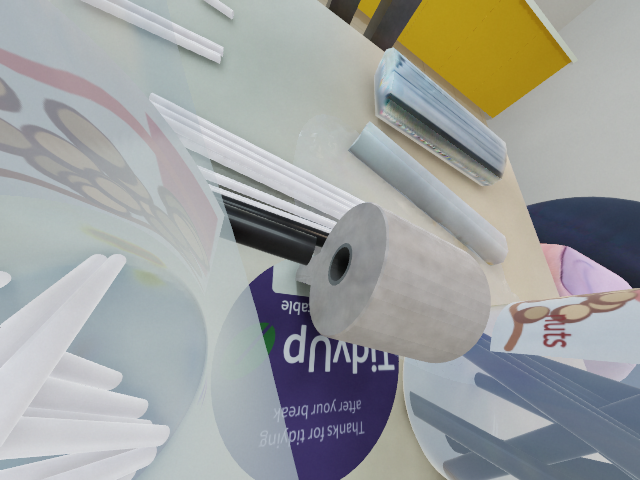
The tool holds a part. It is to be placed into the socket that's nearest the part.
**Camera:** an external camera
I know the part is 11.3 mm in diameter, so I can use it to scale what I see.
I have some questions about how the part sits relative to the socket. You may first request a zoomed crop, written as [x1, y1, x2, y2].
[220, 160, 410, 350]
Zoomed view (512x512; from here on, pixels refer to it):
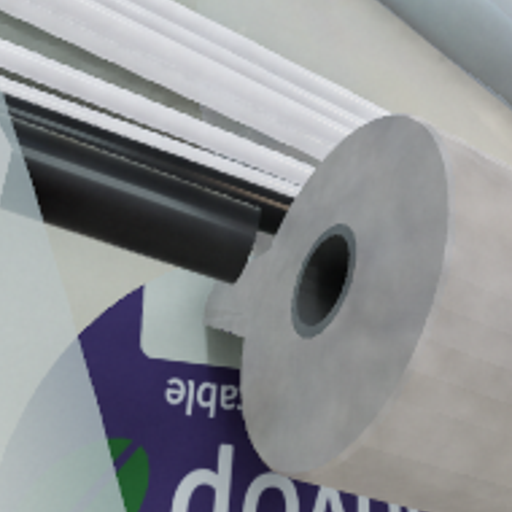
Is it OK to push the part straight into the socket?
Not yet. Tilt the part's back end 2 degrees up in the image and 6 degrees toward the camera, pivoting on its leading end. Then slide it straight in.
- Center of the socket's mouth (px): [321, 279]
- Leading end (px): [244, 245]
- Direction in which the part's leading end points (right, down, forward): [0.92, 0.34, 0.21]
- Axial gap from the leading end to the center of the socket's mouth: 12.6 mm
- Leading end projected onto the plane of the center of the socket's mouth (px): [321, 276]
